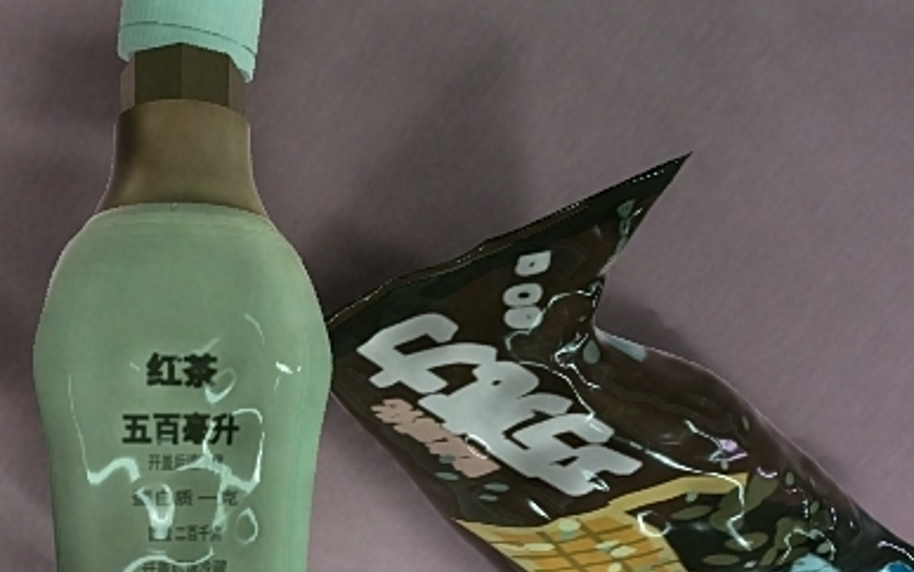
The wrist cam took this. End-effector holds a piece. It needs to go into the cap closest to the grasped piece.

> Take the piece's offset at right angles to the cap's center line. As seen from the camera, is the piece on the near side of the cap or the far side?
near

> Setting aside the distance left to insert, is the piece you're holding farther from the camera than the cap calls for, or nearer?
Nearer

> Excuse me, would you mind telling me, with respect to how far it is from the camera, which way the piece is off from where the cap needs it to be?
Too near the camera

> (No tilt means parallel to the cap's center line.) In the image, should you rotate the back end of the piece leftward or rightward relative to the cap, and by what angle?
Leftward, 7°

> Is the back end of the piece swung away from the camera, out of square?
No

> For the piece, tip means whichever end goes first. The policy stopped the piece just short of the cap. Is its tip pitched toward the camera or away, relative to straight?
Its tip is pitched away from the camera.
